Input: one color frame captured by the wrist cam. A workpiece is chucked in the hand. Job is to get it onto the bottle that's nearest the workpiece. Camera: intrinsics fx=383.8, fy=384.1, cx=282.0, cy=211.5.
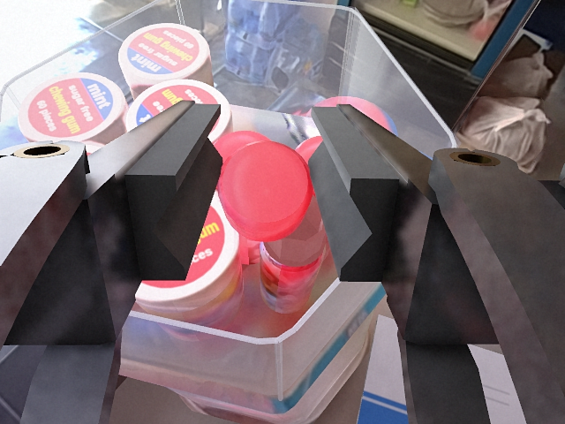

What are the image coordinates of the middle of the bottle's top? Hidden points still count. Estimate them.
(297, 216)
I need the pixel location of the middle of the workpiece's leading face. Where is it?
(265, 200)
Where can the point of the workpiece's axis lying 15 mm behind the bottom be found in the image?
(265, 186)
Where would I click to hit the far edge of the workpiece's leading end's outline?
(269, 161)
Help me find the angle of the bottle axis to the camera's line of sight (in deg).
29°
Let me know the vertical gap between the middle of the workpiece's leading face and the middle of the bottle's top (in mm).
14.8 mm
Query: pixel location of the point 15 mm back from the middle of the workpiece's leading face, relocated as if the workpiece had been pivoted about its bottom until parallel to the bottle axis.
(265, 175)
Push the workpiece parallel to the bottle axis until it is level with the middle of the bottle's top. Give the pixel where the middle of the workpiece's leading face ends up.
(264, 220)
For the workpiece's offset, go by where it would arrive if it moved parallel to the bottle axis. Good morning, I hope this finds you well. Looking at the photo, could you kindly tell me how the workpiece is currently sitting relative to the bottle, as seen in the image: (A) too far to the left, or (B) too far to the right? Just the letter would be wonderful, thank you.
A
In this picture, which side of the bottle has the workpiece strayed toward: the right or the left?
It has strayed toward the left.
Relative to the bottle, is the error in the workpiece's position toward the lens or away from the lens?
Toward the lens
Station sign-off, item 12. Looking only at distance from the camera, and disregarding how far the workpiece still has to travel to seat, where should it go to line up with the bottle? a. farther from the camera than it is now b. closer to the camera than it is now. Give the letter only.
a
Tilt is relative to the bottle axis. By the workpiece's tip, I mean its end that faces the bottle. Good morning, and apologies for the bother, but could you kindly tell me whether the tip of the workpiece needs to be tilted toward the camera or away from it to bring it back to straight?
Toward
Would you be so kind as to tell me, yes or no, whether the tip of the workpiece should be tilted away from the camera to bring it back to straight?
No
